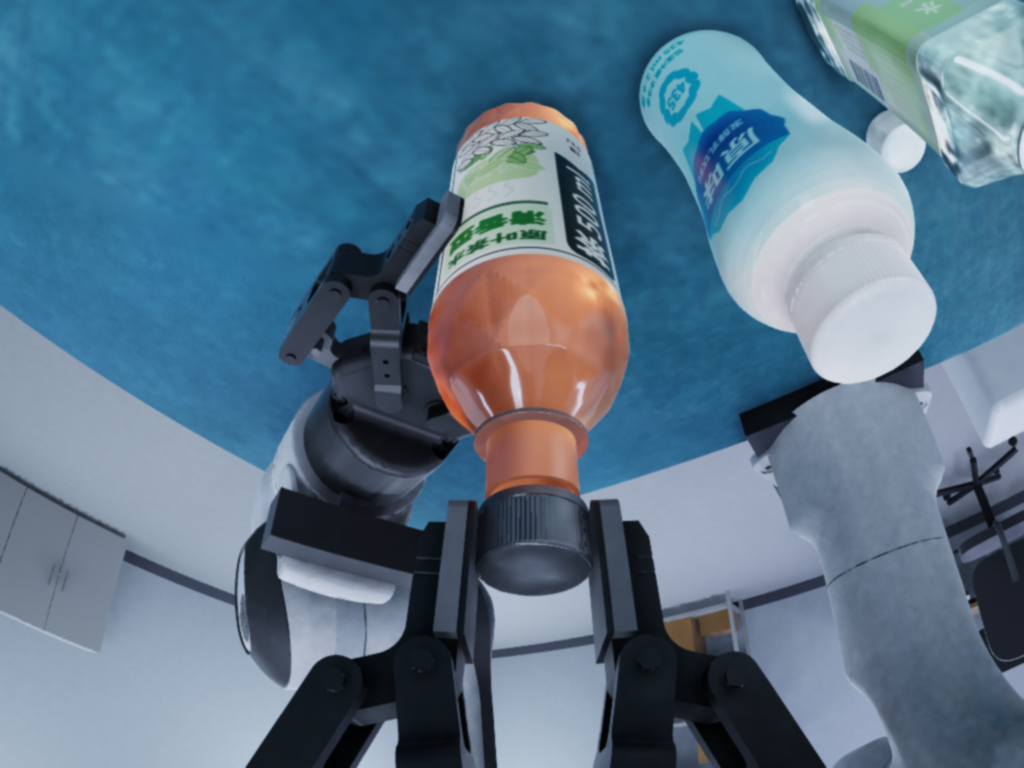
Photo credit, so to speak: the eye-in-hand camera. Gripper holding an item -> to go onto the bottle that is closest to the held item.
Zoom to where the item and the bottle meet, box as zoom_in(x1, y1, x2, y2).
zoom_in(450, 440, 640, 630)
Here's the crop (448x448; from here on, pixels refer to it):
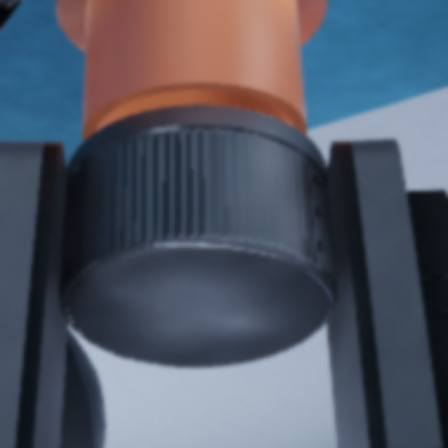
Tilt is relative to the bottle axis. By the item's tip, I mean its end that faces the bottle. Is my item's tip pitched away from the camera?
Yes.
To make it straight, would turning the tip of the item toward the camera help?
Yes
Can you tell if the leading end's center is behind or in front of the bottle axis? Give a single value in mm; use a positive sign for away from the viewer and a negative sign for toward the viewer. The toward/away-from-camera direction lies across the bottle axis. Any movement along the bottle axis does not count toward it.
+5
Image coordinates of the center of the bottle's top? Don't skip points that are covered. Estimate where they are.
(195, 137)
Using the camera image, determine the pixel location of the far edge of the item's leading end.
(198, 248)
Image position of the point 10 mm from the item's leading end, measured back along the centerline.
(197, 257)
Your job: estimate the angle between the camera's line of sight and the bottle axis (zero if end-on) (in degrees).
63
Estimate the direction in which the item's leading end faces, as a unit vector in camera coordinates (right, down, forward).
[0.01, -0.66, 0.75]
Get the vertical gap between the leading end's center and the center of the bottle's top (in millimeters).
3
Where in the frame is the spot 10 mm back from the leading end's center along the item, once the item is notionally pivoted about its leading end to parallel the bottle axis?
(199, 263)
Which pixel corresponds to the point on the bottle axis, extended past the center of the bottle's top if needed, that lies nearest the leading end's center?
(195, 161)
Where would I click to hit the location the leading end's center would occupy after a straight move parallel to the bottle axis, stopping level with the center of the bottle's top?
(196, 158)
